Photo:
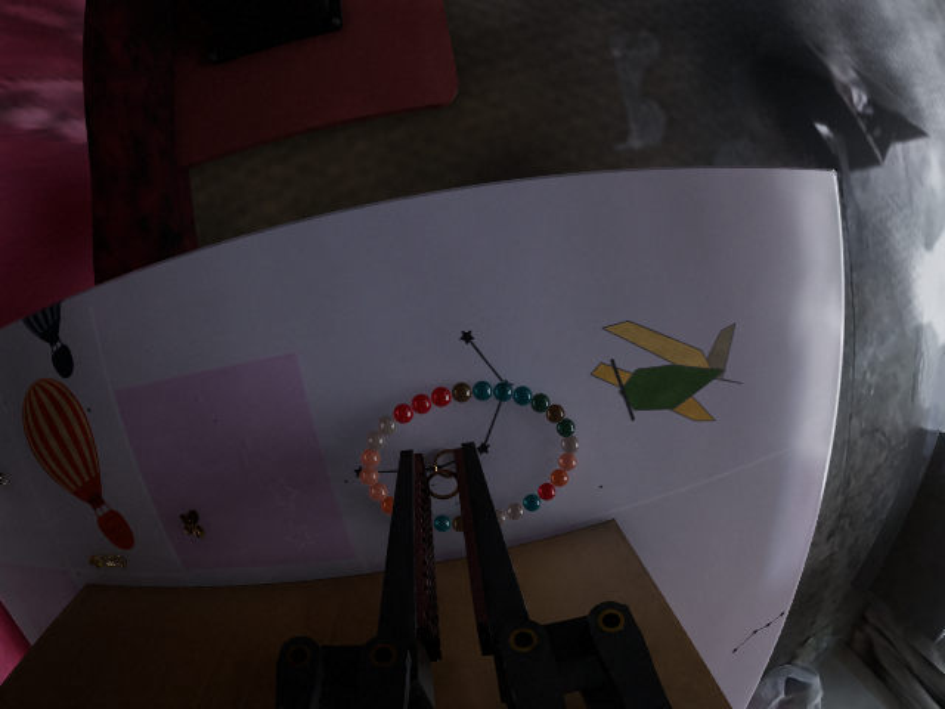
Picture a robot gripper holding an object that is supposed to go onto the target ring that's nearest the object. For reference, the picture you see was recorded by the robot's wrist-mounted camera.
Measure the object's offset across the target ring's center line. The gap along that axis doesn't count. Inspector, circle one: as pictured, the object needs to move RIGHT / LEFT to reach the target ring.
Right
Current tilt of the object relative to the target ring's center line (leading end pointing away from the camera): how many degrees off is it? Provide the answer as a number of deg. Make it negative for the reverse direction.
-4
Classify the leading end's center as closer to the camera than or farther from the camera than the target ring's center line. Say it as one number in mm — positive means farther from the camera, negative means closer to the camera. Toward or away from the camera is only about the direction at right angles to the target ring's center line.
-1
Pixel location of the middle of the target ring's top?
[449, 465]
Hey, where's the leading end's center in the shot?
[442, 483]
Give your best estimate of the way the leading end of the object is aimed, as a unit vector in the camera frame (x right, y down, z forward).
[-0.09, -0.27, 0.96]
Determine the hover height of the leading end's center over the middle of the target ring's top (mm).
16
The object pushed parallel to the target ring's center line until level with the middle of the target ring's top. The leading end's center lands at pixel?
[440, 464]
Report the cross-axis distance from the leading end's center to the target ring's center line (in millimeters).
4
